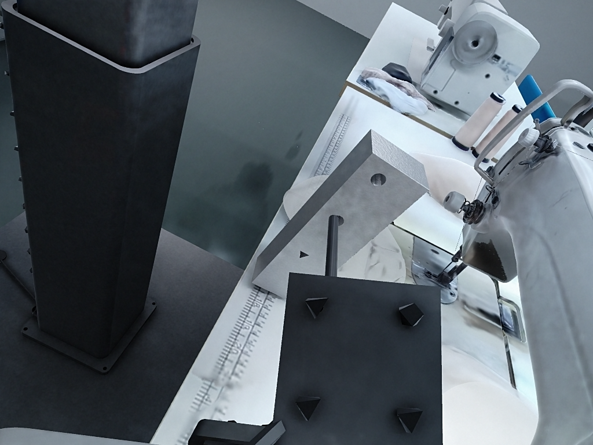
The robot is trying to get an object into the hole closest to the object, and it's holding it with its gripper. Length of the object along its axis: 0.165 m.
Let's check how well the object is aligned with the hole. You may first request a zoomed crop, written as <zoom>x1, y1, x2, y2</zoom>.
<zoom>290, 150, 390, 250</zoom>
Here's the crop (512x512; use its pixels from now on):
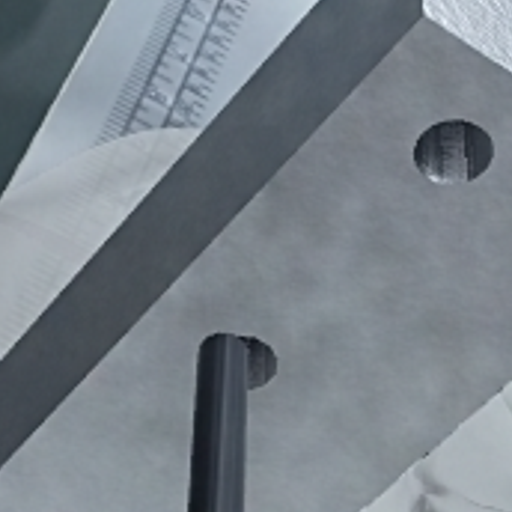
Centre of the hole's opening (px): (241, 363)
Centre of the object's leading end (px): (222, 354)
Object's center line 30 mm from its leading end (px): (218, 470)
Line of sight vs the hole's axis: 41°
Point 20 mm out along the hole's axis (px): (236, 455)
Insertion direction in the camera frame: [0.11, -0.66, 0.75]
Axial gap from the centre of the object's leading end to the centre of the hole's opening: 15 mm
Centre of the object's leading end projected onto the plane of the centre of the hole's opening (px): (226, 287)
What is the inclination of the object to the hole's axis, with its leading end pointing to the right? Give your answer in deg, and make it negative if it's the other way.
-1
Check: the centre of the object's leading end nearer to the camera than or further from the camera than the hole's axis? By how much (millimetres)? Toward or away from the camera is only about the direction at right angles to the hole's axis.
Nearer, 14 mm
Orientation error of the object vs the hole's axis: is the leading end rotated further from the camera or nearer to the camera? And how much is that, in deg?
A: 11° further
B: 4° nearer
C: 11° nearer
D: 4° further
A
